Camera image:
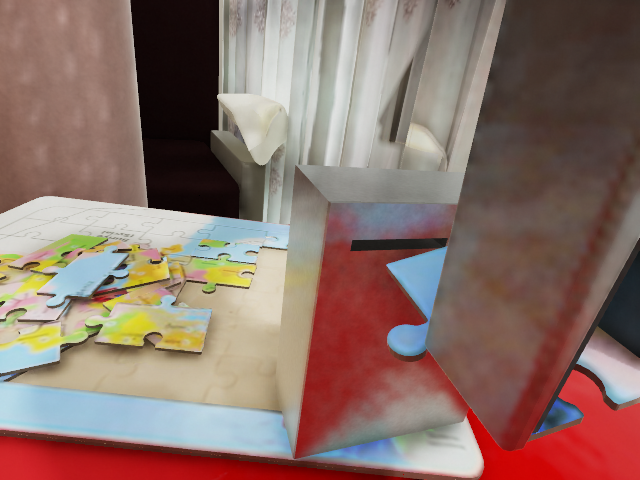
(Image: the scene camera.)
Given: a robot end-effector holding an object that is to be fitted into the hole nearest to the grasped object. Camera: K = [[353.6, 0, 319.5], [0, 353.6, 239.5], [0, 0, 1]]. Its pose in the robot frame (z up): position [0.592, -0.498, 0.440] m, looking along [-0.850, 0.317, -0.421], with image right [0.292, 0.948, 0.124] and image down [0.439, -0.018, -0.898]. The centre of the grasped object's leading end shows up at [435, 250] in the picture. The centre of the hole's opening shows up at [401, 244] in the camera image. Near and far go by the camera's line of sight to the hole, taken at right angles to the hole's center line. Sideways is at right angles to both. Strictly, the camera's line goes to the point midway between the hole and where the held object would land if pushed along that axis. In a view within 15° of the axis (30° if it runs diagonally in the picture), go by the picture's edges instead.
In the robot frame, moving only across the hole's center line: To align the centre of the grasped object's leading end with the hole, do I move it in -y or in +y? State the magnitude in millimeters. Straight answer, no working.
6.2 mm -y

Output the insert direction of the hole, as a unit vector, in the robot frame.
[-1.00, 0.00, 0.00]

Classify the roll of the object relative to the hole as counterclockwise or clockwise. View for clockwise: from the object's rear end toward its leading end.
Counterclockwise

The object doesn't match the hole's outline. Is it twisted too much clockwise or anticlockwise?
anticlockwise

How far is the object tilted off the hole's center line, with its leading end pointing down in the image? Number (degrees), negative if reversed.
-5

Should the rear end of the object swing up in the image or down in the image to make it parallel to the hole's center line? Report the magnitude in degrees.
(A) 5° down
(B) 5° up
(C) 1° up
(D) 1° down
B

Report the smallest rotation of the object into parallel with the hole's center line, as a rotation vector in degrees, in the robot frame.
[0, -4, 3]

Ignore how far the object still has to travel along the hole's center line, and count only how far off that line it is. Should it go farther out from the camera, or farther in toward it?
Farther in toward the camera, 4.1 mm.

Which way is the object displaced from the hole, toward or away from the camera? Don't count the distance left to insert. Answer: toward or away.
away

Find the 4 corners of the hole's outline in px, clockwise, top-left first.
[352, 240], [447, 237], [444, 248], [350, 251]

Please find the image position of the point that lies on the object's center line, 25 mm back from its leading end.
[493, 310]

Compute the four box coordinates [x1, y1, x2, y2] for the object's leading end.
[385, 235, 483, 266]

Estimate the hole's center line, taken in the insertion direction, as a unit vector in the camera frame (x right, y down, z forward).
[-0.29, -0.44, 0.85]

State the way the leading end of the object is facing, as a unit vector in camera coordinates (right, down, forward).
[-0.23, -0.49, 0.84]

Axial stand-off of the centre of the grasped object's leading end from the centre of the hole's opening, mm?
7.4 mm

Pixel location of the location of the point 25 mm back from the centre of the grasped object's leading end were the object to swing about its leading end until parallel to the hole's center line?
[500, 304]

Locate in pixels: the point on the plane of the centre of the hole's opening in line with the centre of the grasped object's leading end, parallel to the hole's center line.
[420, 239]

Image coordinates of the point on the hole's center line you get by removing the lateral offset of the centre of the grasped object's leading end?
[414, 256]
